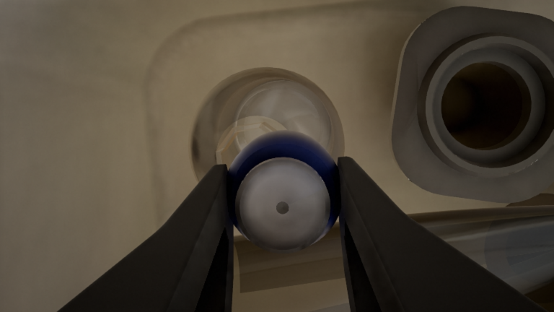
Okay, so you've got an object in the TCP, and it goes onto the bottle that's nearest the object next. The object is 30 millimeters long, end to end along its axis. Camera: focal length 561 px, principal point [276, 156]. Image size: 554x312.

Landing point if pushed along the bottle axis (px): [286, 174]
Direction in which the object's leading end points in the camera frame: [0.02, -0.10, 0.99]
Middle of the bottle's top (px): [252, 160]
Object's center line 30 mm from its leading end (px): [282, 207]
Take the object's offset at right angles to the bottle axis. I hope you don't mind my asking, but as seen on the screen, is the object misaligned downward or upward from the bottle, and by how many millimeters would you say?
Downward, 3.8 mm
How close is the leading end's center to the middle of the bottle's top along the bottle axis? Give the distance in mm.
Can't tell exactly when looking along the axis: roughly 12 to 29 mm. A side view would help.
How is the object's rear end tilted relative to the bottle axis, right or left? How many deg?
Right, 1.6°
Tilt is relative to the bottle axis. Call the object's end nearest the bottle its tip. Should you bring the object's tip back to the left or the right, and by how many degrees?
The right, 1.6°
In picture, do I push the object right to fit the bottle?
No
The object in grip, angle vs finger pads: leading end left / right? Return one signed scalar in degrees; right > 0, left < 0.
0.1
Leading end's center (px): [284, 184]
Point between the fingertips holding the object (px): [283, 180]
